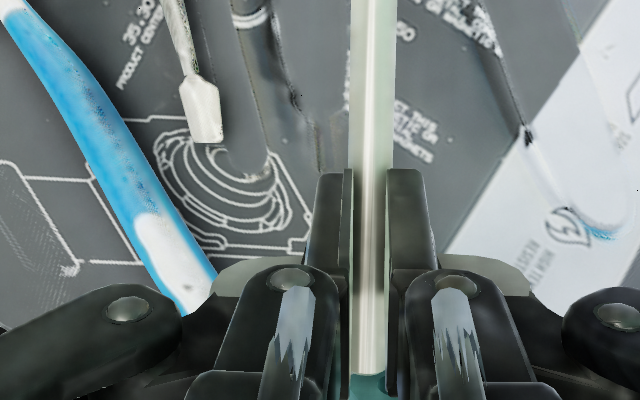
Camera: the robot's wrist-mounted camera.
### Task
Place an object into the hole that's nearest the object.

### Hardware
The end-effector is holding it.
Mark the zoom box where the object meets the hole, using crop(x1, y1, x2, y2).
crop(250, 150, 500, 400)
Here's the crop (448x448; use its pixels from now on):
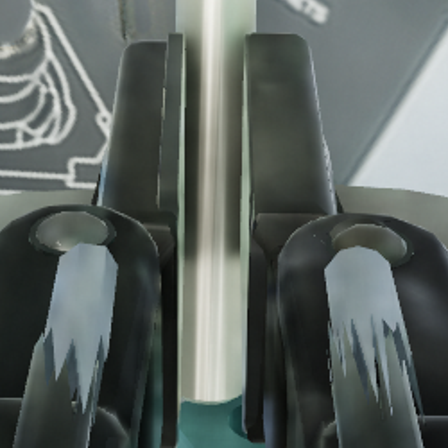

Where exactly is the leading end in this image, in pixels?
(207, 392)

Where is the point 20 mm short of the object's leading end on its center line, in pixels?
(211, 204)

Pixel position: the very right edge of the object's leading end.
(245, 394)

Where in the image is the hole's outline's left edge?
(227, 419)

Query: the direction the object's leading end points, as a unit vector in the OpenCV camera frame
[-0.01, 0.99, 0.15]

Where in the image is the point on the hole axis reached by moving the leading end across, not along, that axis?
(274, 387)

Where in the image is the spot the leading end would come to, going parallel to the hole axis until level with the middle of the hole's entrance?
(206, 427)

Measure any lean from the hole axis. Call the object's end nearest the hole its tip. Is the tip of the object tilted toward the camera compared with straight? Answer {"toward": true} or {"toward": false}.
{"toward": true}

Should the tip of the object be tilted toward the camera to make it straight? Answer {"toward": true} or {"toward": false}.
{"toward": false}

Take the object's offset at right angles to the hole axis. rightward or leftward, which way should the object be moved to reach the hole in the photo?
rightward

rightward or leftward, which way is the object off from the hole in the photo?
leftward

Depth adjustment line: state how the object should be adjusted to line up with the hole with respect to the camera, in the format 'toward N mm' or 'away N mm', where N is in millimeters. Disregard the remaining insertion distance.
away 2 mm
